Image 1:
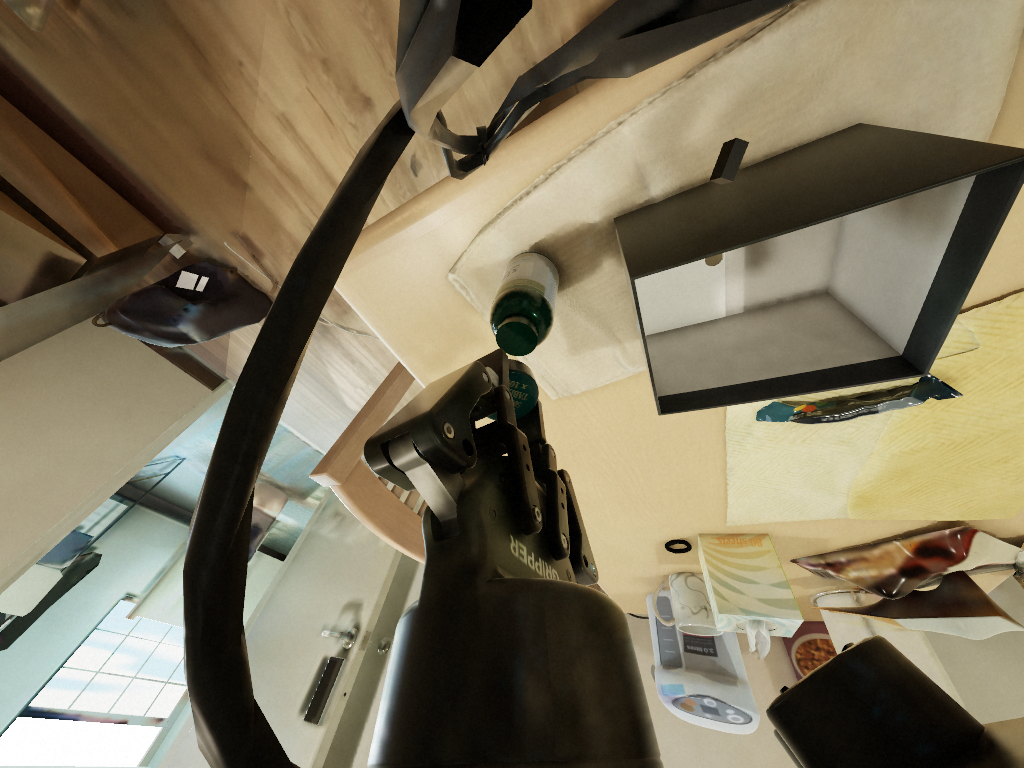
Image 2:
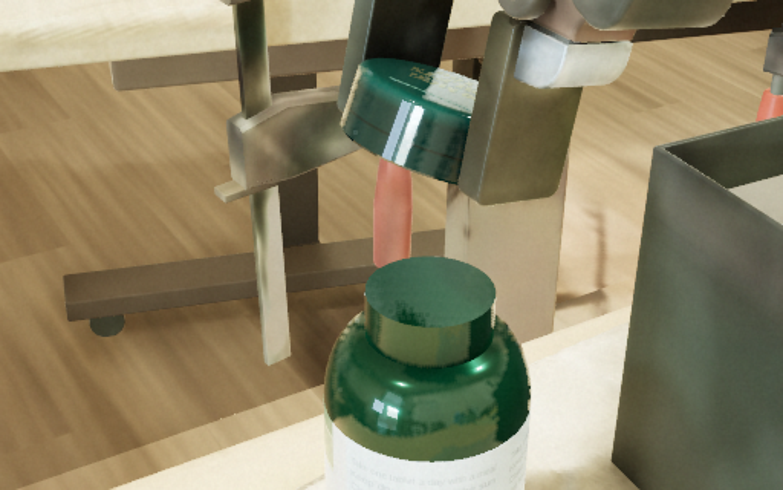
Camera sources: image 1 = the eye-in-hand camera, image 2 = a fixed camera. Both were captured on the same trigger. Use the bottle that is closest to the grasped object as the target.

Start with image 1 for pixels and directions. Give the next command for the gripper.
Swing the grasped object's back end 15.2 deg to the left and 13.0 deg away from the viewer, pivoting on its leading end. Move the grasped object 8.1 mm toward the viewer. Then push it straight on.
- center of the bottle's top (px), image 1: (516,339)
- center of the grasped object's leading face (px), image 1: (504,385)
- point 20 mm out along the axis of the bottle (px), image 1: (512,357)
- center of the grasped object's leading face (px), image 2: (430,152)
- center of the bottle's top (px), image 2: (430,290)
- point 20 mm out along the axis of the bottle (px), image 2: (432,214)
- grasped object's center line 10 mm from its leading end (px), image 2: (445,107)
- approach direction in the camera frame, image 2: [-0.01, 0.86, 0.51]
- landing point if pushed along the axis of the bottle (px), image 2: (425,309)
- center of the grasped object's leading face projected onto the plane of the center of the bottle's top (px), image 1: (513,348)
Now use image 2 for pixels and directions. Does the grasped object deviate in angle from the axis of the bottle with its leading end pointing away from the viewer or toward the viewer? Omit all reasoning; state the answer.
toward
